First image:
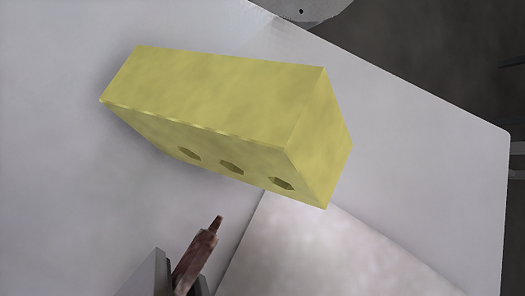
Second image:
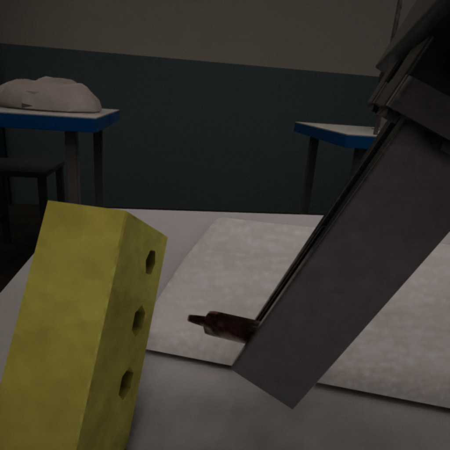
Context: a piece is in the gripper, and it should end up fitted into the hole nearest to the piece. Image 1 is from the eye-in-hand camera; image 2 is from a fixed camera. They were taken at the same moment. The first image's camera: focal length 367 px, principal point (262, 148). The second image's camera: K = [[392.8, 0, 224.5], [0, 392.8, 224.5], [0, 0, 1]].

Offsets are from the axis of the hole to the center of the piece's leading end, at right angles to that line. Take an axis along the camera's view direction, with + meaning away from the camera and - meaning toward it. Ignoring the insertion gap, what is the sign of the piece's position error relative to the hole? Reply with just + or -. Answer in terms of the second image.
+
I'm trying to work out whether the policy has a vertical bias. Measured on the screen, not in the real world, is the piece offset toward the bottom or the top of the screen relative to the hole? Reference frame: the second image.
Top
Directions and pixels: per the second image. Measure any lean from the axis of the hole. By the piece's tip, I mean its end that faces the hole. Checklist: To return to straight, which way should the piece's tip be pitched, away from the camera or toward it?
The tip should be pitched 4° toward the camera.
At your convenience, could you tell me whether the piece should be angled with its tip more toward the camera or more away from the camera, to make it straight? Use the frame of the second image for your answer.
Toward
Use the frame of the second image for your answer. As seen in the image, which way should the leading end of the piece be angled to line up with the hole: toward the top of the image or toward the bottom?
bottom
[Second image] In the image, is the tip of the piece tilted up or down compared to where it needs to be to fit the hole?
up
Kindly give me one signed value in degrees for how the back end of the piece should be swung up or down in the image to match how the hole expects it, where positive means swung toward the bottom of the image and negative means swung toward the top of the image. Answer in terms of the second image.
-2°
